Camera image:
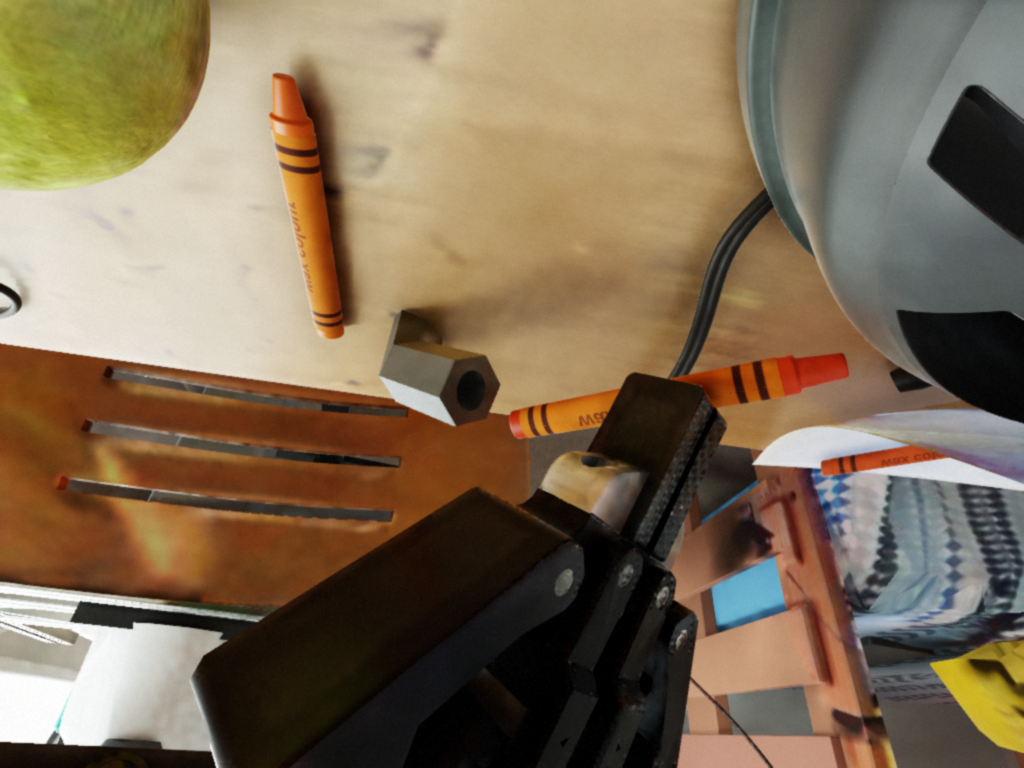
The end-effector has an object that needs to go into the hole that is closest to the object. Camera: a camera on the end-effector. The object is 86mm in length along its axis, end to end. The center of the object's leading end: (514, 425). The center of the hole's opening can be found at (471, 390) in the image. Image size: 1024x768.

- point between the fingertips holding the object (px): (678, 395)
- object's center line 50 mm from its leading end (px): (676, 395)
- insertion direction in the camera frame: [-0.66, -0.18, 0.73]
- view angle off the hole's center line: 39°
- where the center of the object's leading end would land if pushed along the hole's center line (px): (507, 422)
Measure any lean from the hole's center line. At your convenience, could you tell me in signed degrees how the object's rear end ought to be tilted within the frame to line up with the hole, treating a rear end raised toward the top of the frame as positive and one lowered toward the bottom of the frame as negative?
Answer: -24°
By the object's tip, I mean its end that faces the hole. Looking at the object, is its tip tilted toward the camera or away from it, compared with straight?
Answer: toward
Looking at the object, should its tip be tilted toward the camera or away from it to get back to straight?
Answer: away
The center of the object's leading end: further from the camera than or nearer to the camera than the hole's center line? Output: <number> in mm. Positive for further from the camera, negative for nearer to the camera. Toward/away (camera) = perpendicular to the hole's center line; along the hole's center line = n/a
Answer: 18
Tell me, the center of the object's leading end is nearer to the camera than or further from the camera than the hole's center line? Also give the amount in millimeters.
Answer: further, 18 mm
